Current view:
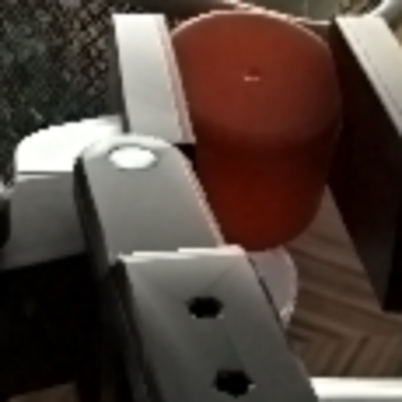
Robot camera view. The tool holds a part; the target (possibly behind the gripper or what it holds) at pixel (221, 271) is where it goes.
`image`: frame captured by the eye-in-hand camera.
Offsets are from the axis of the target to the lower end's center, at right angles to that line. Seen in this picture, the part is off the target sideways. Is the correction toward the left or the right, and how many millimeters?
Toward the right, 2 mm
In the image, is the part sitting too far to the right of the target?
No
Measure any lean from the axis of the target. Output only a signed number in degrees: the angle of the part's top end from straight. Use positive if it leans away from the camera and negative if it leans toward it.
-6
